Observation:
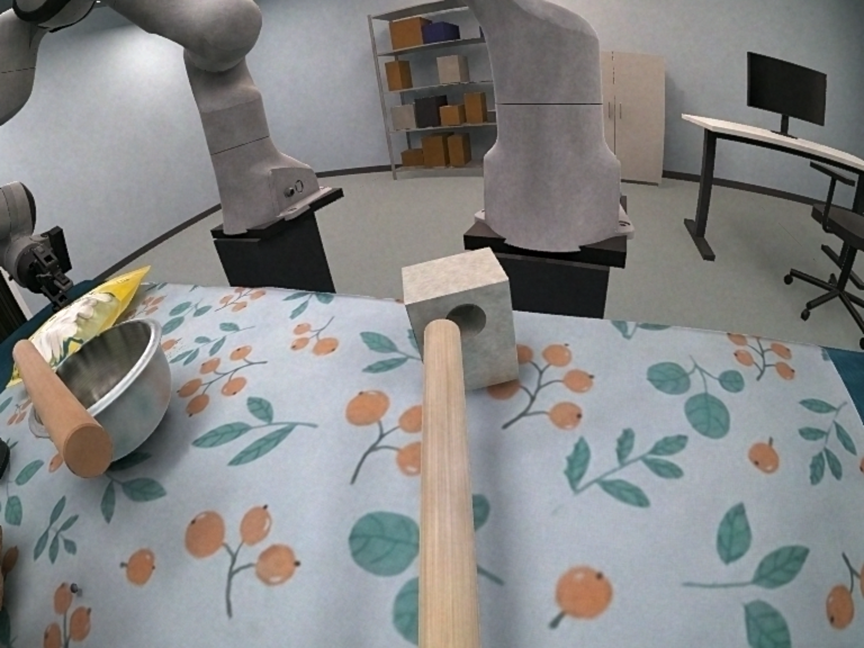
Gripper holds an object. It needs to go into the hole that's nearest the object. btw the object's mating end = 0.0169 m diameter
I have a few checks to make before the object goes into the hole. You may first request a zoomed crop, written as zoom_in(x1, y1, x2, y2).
zoom_in(340, 240, 560, 460)
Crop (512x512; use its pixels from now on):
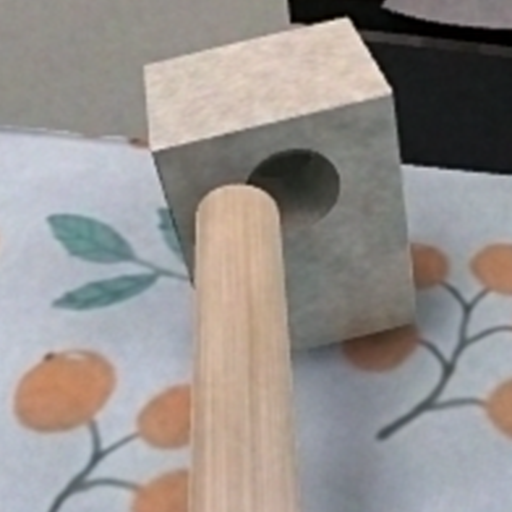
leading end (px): (237, 214)
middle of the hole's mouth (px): (292, 191)
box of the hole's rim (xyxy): [244, 149, 340, 230]
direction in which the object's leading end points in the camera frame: [0.00, -0.62, 0.79]
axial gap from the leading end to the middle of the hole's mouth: 16.4 mm
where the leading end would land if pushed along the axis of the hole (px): (228, 172)

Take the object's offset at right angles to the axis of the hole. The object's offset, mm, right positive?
-12.8 mm

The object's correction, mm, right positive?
12.8 mm

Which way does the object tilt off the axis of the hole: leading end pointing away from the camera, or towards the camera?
towards

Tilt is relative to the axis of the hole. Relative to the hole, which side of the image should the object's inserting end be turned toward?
Left

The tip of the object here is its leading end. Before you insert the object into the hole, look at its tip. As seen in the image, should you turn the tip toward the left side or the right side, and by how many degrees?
The left side, 7 degrees

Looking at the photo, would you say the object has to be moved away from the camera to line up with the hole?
Yes

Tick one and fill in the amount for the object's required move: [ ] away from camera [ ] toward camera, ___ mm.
Away from camera, 9.3 mm
